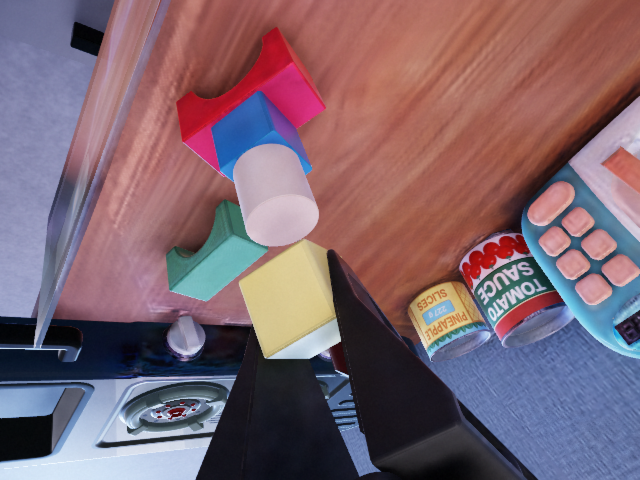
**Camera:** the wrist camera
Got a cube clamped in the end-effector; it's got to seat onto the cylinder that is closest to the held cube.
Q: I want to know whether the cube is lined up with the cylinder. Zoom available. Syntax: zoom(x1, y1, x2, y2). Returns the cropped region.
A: zoom(190, 110, 460, 380)
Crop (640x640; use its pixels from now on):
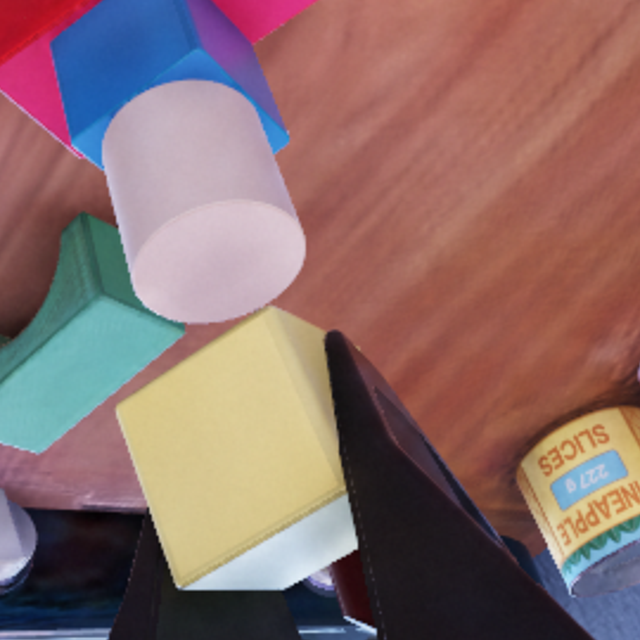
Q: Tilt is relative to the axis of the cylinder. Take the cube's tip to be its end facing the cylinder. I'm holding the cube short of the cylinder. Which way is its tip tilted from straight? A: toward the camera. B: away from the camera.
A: A
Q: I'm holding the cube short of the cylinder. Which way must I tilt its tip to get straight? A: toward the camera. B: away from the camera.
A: B
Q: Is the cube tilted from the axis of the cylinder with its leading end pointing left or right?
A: left
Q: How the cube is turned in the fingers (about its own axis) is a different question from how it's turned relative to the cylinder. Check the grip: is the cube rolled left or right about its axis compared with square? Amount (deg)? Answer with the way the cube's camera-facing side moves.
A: 1° right
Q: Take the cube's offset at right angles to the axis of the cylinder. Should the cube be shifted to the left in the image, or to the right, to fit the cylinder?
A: It should be shifted to the right.
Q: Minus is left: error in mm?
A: -1.7 mm
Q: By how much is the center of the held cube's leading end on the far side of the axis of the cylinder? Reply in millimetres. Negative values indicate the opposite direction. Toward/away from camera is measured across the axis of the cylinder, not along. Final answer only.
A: +1.9
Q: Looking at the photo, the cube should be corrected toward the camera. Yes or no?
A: Yes
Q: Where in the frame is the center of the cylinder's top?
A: (221, 266)
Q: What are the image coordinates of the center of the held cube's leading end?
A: (242, 373)
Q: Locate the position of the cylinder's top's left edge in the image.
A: (134, 293)
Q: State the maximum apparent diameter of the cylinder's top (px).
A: 179
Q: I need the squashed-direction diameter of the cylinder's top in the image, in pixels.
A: 114
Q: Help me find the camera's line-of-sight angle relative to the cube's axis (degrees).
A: 67
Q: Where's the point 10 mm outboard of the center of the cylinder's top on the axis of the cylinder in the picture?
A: (235, 313)
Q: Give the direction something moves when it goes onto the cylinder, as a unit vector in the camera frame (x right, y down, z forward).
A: [-0.28, -0.75, 0.60]
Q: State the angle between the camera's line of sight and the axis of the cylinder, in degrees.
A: 50
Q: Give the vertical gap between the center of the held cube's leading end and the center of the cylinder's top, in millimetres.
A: 19.7
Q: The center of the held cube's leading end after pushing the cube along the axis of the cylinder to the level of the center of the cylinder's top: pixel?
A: (213, 277)
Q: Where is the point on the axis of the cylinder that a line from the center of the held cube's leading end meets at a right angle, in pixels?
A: (251, 362)
